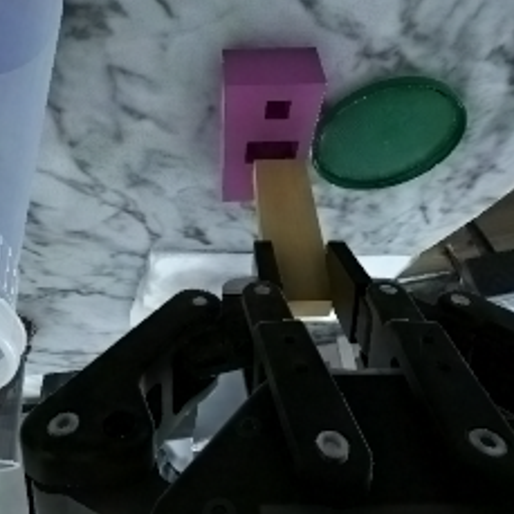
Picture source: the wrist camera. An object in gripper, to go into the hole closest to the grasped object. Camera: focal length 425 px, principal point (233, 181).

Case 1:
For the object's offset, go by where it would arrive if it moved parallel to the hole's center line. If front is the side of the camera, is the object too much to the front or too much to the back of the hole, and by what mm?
Too much to the back, 4.1 mm.

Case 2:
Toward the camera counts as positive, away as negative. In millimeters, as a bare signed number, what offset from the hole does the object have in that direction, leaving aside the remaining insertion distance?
-4.1

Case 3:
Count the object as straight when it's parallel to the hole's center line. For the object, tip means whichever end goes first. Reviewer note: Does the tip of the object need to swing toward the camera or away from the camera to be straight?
The tip needs to swing 3.4° toward the camera.

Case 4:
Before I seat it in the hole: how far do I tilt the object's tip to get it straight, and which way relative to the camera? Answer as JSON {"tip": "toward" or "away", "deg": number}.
{"tip": "toward", "deg": 3.4}

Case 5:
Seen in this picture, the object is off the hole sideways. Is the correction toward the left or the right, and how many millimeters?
Toward the left, 1.9 mm
